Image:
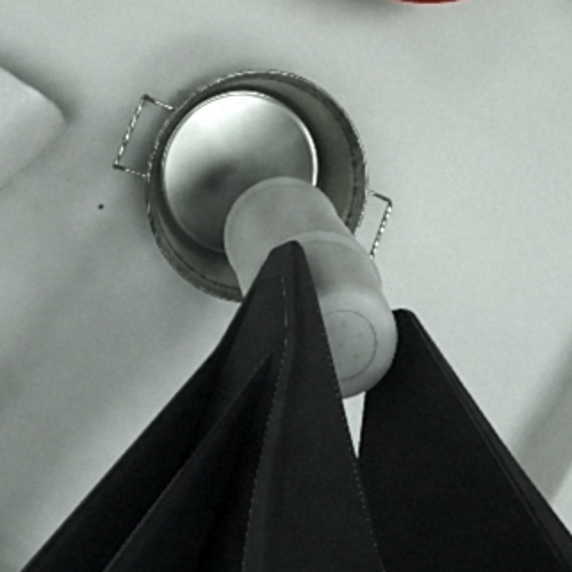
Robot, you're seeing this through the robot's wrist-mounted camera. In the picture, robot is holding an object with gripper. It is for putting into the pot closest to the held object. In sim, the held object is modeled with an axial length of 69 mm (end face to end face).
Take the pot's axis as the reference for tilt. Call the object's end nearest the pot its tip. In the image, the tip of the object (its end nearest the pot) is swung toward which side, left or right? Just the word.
right

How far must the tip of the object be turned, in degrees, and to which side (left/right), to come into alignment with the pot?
9 degrees, left

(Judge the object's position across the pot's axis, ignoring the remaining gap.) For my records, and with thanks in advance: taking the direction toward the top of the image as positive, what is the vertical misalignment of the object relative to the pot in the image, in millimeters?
-16.1 mm

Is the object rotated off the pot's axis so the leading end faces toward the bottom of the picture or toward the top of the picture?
Up

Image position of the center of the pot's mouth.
x=264, y=185

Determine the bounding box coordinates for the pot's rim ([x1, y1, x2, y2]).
[150, 73, 364, 299]

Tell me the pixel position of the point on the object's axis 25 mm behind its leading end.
x=296, y=262

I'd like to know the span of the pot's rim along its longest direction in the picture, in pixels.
229

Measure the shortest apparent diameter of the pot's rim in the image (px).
213

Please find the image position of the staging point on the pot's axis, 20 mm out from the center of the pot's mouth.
x=280, y=194

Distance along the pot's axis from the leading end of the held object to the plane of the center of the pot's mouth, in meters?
0.0161 m

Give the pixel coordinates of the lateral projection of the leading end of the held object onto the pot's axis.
x=277, y=192

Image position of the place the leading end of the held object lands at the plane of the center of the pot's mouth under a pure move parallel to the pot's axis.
x=269, y=223
